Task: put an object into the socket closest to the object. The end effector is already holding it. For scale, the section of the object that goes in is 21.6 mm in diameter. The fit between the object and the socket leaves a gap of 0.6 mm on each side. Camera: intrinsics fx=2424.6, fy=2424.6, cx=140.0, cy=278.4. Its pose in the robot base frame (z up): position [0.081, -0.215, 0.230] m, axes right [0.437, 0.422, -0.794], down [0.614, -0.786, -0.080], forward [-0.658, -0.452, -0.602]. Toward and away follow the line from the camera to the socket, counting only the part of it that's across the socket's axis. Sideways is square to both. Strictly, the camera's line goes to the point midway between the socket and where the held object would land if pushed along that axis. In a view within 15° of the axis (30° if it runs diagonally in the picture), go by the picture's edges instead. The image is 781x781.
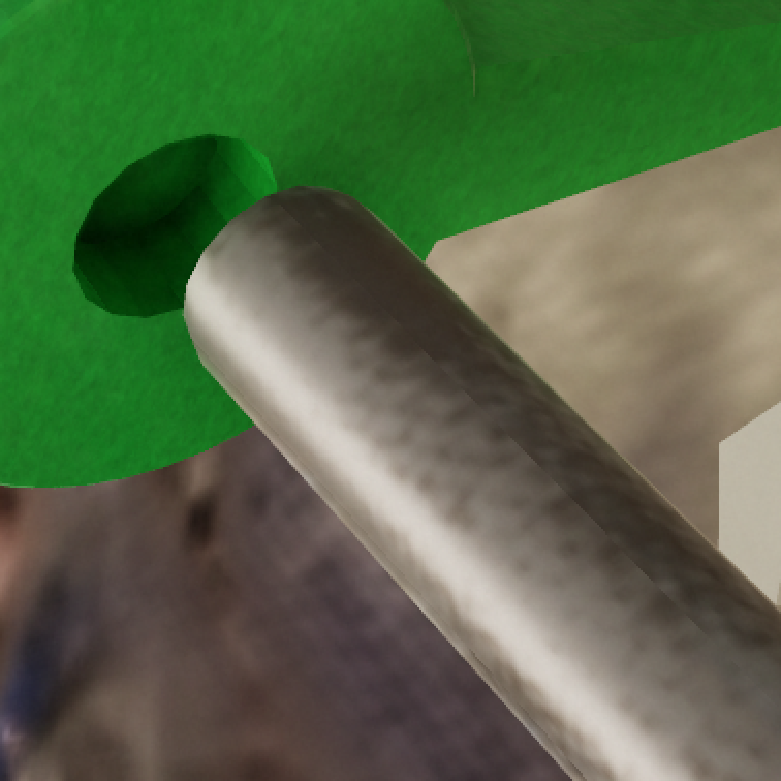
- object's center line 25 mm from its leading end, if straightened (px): [400, 439]
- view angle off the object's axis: 54.0°
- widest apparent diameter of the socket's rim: 230 px
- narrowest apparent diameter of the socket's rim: 152 px
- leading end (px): [269, 269]
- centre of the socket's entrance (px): [176, 228]
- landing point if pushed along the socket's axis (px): [206, 187]
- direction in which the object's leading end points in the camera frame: [-0.53, -0.59, 0.61]
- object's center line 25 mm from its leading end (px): [424, 430]
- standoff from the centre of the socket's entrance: 0.014 m
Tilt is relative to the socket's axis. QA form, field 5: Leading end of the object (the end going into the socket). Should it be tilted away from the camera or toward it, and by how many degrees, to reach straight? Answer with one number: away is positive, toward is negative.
3.3°
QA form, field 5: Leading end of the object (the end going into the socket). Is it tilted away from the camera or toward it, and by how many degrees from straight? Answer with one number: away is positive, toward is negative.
-3.3°
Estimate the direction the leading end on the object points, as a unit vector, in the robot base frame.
[-0.99, -0.04, 0.10]
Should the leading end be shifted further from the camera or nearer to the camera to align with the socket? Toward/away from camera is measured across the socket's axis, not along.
further
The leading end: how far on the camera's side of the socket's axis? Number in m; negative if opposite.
0.002
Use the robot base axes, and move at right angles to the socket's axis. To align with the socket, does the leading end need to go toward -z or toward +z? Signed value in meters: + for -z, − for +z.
-0.001
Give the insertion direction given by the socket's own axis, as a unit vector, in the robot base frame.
[-1.00, 0.00, 0.00]
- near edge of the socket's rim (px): [127, 165]
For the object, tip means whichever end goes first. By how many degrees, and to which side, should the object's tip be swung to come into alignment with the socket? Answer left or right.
4.9 degrees, right
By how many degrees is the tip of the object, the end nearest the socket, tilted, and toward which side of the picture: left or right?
4.9° to the left
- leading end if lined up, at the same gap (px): [238, 311]
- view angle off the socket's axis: 48.4°
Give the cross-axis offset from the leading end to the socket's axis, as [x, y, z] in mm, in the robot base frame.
[0.0, -5.3, 0.9]
